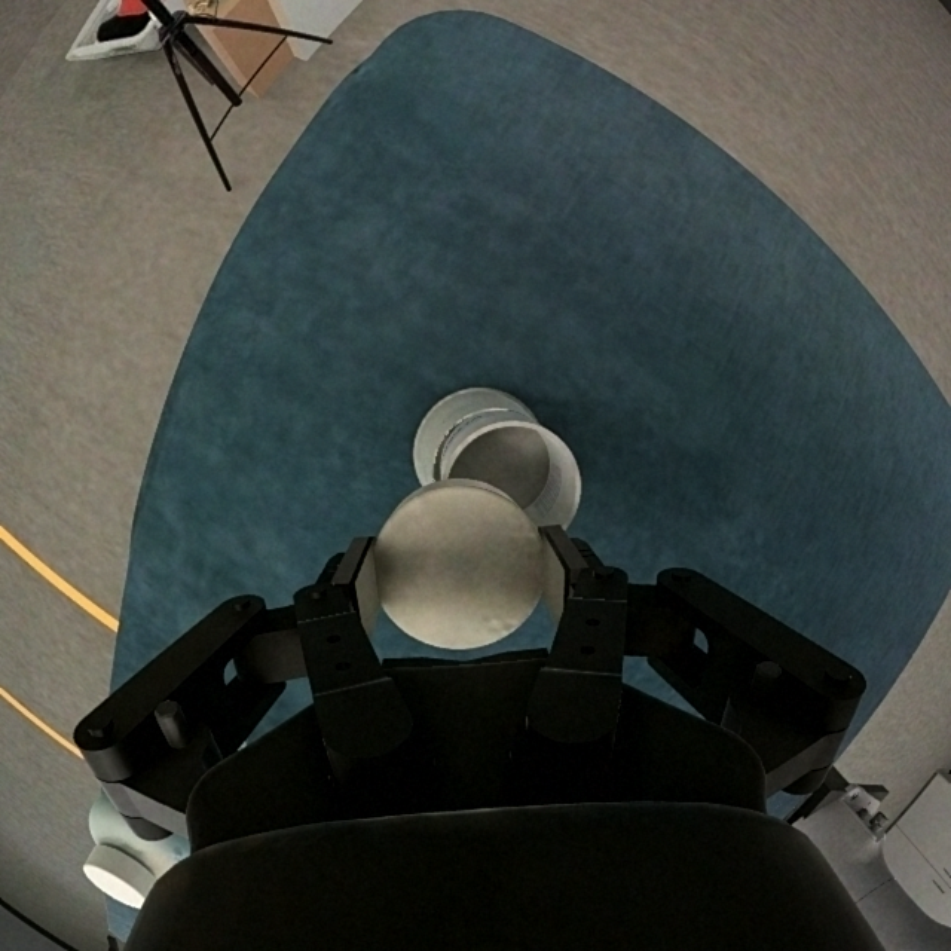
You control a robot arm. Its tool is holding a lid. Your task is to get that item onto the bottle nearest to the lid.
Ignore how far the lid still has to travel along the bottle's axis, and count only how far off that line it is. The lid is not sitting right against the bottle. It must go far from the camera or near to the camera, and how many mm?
Near to the camera, by 15.4 mm.

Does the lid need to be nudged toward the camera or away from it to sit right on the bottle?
Toward it

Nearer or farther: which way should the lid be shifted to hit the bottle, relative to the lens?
Nearer

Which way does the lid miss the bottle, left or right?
left

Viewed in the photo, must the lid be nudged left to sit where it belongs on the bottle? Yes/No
No

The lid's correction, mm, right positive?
23.7 mm

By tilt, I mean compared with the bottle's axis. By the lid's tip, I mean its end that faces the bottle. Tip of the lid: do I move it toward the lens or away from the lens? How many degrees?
Toward the lens, 3.6°

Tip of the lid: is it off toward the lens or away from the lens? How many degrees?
Away from the lens, 3.6°

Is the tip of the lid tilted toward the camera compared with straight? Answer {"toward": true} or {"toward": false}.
{"toward": false}
